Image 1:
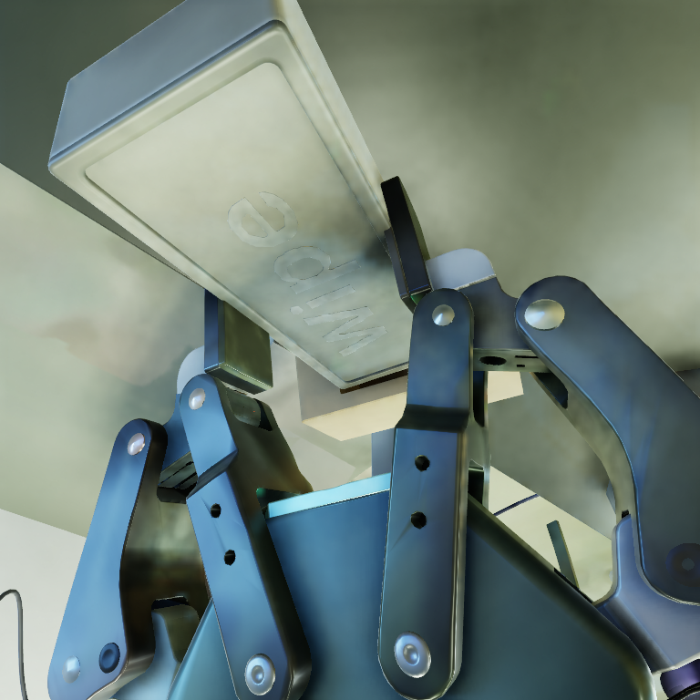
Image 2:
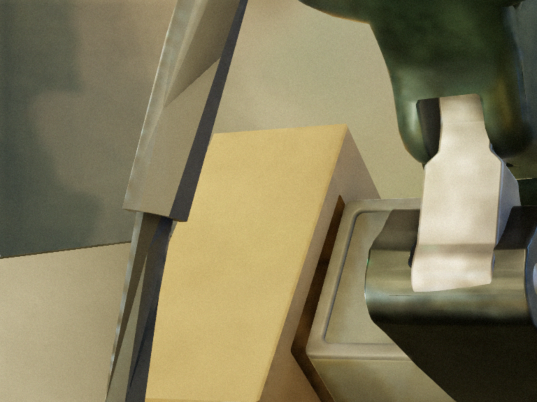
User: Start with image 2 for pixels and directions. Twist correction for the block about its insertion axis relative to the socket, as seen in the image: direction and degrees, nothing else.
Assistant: clockwise 2°

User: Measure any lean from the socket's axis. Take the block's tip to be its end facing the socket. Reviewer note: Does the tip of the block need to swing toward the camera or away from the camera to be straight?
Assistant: The tip needs to swing 2° away from the camera.

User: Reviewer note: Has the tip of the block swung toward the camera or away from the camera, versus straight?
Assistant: The tip has swung 2° toward the camera.
